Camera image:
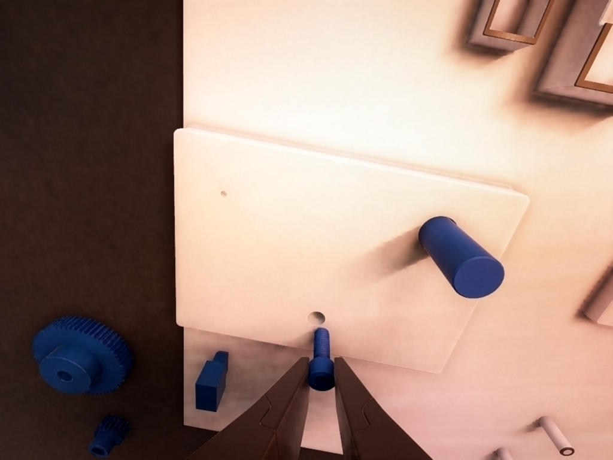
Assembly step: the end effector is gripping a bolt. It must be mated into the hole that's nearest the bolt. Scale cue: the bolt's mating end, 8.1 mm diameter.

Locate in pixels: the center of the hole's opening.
x=316, y=318
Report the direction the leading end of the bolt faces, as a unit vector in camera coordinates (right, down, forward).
[0.05, -0.40, 0.91]
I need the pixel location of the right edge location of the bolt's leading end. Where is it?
x=329, y=334
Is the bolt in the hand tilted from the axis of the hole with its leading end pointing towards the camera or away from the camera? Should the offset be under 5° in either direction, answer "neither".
neither
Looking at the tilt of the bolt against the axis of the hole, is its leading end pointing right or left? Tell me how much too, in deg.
1° left
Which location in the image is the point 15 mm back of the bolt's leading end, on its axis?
x=321, y=356
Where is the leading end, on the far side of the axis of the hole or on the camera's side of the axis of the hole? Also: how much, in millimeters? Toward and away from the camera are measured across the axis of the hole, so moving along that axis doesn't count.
9 mm to the far side
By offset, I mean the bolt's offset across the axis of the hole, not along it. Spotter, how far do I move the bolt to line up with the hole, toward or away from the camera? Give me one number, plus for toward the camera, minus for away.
+9 mm
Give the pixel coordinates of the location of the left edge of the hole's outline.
x=307, y=318
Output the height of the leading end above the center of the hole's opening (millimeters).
1
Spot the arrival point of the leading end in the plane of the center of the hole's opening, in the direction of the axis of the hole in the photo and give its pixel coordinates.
x=321, y=331
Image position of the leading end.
x=321, y=333
